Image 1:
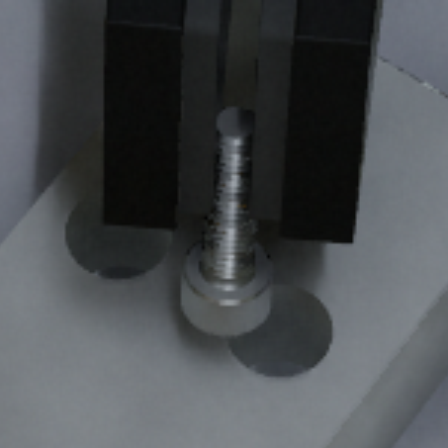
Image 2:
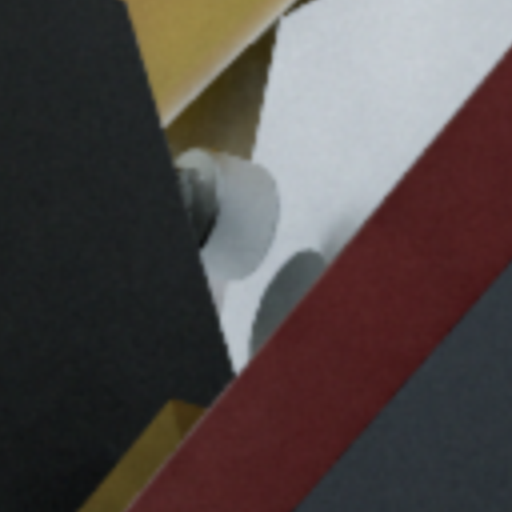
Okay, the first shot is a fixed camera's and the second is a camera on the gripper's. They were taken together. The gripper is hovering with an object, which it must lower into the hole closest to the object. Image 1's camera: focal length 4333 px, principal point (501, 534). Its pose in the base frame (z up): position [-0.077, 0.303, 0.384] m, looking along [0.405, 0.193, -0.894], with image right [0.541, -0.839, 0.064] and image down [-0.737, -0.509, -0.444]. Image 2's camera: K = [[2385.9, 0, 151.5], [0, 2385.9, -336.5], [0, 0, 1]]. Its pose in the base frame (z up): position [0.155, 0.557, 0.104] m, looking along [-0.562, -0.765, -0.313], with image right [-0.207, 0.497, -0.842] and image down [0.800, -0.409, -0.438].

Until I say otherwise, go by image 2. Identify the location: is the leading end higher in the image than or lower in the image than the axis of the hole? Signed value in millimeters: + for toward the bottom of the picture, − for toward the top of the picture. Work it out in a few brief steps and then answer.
Leading end at (247, 224), hole at (288, 317)
Gap along the axis ≈ 6.7 mm
Pushed straight in, it lands at (325, 258)
Its miss has a component of 69.1 px toward the top of the picture
Scale that way ≈ 14.16 px/mm
Offset = 69.1 / 14.16 = 4.9 mm
Answer: -4.9
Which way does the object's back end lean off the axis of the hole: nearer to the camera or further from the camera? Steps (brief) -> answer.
If it were straight, the object would be seen about 64° from end-on
It's seen about 57° from end-on
Its back end leans 64 - 57 = 7° nearer to the camera, so its leading end points further from the camera
Answer: nearer
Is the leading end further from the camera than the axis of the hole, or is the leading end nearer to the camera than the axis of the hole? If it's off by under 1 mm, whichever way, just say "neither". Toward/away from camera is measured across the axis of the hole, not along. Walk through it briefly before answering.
Image 2: leading end at (247, 224), hole at (288, 317)
Image 1: leading end at (225, 304), hole at (279, 330)
Let g be the gap along the axis, d the offset away from image 2's camera, and s the offset downward in image 2
s ≈ -4.9 mm
In image 2 it looks 5.0 mm out along the axis: 0.89 g + 0.46 d + 0.01 s = 5.0
In image 1 it looks 2.3 mm out along the axis: 0.49 g - 0.72 d + 0.49 s = 2.3
Solving: g = 6.7 mm, d = -2.0 mm
Answer: nearer
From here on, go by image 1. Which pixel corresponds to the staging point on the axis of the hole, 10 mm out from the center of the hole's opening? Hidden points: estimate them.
(281, 278)
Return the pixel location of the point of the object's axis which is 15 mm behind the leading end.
(231, 201)
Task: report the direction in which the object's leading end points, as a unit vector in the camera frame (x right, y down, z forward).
[-0.09, 0.58, 0.81]
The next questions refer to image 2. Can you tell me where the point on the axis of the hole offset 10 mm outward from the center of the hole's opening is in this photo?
(172, 267)
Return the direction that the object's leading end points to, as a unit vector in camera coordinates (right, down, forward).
[0.83, 0.35, 0.44]
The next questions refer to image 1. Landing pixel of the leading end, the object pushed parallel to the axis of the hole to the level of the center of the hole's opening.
(225, 338)
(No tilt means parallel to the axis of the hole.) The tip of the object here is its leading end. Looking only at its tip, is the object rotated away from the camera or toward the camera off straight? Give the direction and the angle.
Toward the camera, 9°
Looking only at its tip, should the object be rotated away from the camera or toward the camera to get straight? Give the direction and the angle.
Away from the camera, 9°
